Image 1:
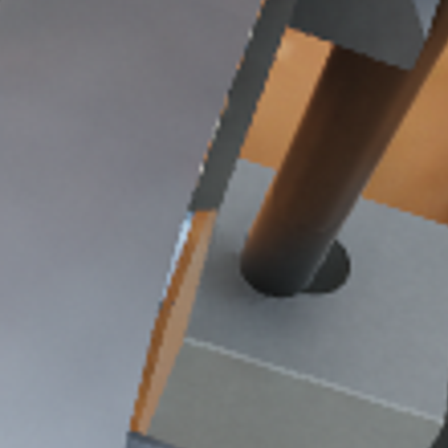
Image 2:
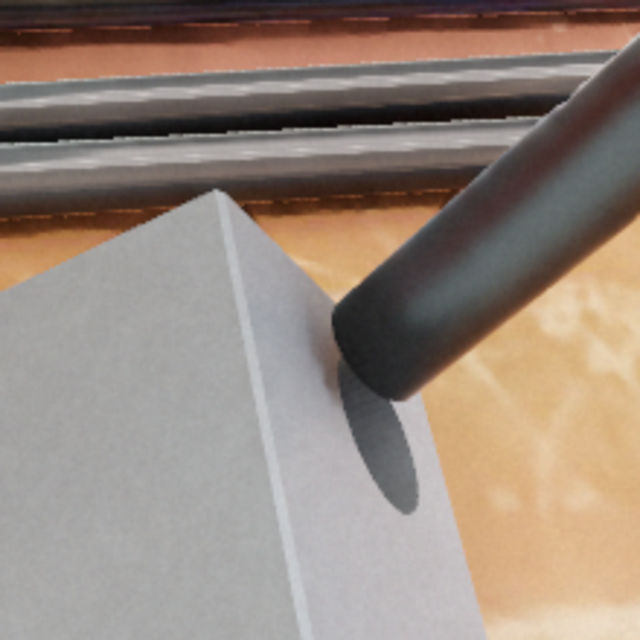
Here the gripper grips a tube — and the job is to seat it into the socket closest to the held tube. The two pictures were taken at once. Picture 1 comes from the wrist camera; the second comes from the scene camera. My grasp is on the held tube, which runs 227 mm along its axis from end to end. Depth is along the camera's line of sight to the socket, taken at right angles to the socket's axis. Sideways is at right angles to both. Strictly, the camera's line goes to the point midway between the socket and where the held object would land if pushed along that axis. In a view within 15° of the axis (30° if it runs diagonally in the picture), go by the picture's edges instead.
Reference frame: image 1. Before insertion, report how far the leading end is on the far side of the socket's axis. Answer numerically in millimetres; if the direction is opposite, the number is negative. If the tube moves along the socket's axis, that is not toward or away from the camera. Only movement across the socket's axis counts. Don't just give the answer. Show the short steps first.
Image 1: leading end at (276, 266), socket at (297, 254)
Image 2: leading end at (375, 349), socket at (379, 432)
Let g be the gap along the axis, d the offset away from image 1's camera, and s the offset to the right in image 1
s ≈ -2.3 mm
In image 1 it looks -2.9 mm out along the axis: 0.71 g + 0.71 d = -2.9
In image 2 it looks 2.7 mm out along the axis: 0.96 g + 0.23 d - 0.18 s = 2.7
Solving: g = 4.4 mm, d = -8.5 mm
So: -8.5

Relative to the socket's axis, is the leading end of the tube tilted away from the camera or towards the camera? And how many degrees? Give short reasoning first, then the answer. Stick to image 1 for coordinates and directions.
If it were straight, the tube would be seen about 44° from end-on
It's seen about 23° from end-on
Its back end leans 44 - 23 = 21° towards the camera, so its leading end points away from the camera
So: away, 21°
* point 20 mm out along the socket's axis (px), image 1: (337, 167)
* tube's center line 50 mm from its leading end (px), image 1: (345, 128)
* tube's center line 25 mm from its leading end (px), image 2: (578, 179)
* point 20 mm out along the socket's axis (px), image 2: (569, 351)
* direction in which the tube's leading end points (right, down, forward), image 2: [-0.73, 0.51, 0.46]
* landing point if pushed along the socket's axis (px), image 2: (333, 367)
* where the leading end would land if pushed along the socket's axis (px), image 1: (268, 284)

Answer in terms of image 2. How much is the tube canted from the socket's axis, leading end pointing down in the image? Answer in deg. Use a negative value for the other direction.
+13

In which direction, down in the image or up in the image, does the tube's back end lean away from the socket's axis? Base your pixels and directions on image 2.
up
